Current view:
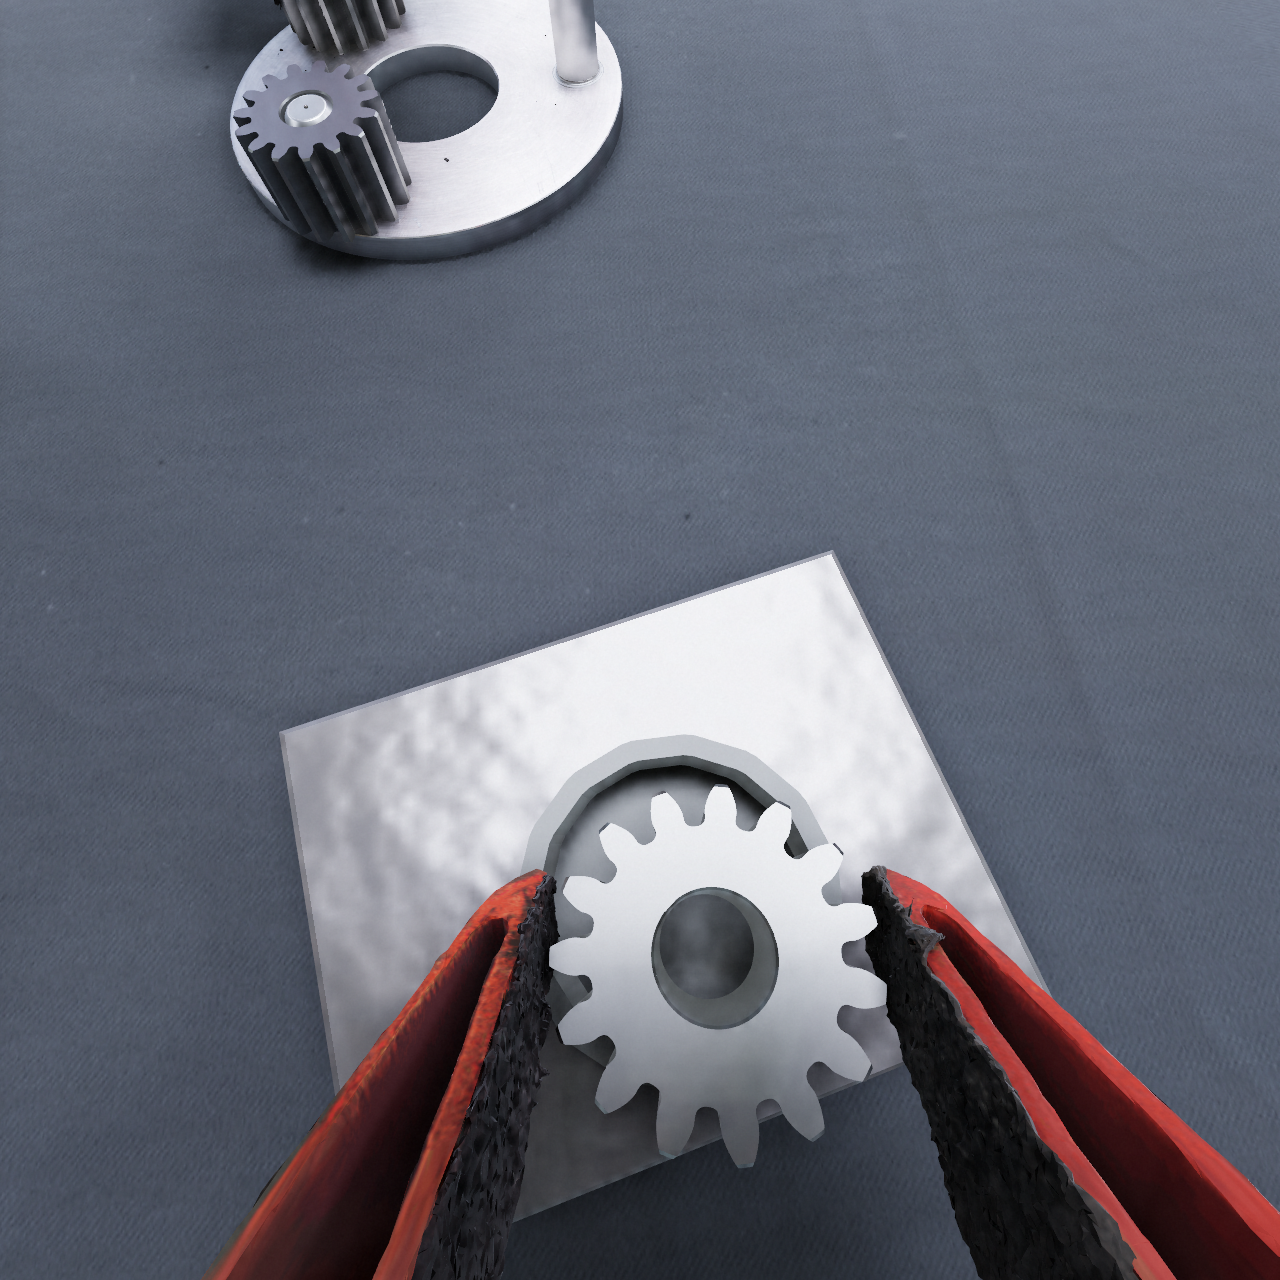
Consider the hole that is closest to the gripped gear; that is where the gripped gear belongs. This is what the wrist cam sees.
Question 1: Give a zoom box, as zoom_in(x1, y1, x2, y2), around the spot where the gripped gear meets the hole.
zoom_in(290, 620, 950, 1280)
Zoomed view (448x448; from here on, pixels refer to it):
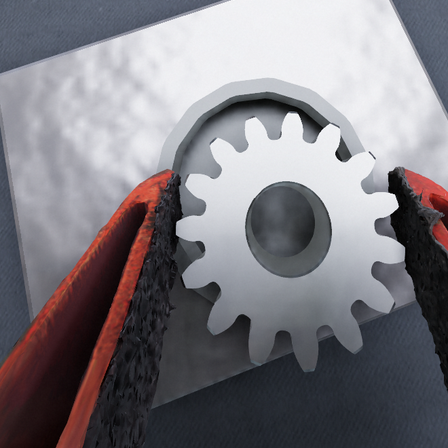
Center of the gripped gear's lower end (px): x=282, y=220
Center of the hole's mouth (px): x=263, y=188
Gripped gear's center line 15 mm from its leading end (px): x=285, y=224
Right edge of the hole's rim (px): x=360, y=188
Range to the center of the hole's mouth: 11.4 cm
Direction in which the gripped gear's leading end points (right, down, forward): [0.06, 0.40, 0.91]
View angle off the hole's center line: 5 degrees
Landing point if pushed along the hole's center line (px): x=281, y=218
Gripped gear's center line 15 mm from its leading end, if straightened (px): x=288, y=232
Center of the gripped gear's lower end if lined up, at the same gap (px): x=264, y=189

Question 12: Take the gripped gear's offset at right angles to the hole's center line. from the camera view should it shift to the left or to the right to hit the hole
to the left

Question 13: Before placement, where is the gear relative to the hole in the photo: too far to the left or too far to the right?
It's too far to the right.

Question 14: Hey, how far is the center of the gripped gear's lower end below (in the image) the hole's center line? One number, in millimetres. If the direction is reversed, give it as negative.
6.8

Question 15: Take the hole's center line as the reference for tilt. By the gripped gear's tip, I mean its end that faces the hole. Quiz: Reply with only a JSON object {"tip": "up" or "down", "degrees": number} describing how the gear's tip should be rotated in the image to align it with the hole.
{"tip": "up", "degrees": 5}
